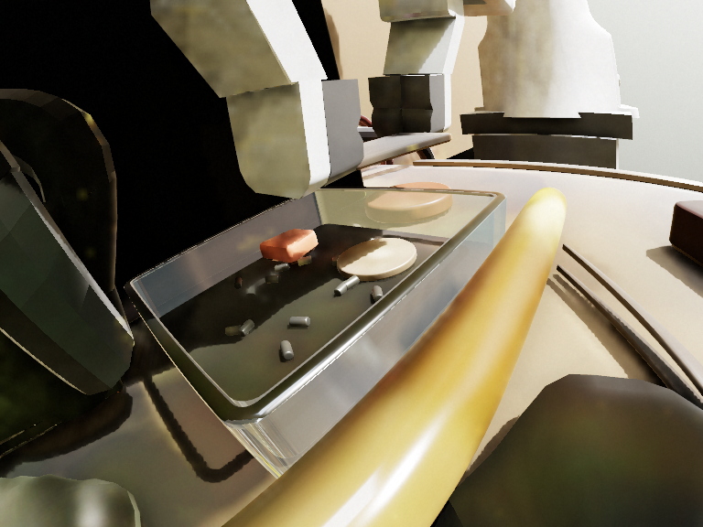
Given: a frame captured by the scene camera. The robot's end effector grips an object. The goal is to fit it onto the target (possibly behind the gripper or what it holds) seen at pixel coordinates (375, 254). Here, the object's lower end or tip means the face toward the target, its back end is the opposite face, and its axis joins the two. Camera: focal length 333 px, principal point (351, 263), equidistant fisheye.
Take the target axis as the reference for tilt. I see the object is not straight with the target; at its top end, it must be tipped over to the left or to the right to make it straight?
It must be tipped to the left.
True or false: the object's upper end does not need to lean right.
true
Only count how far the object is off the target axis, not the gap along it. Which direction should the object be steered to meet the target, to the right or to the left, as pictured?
It should be steered to the left.
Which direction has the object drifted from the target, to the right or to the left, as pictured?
It has drifted to the right.
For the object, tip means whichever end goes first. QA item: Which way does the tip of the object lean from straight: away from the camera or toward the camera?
The tip leans 2° away from the camera.
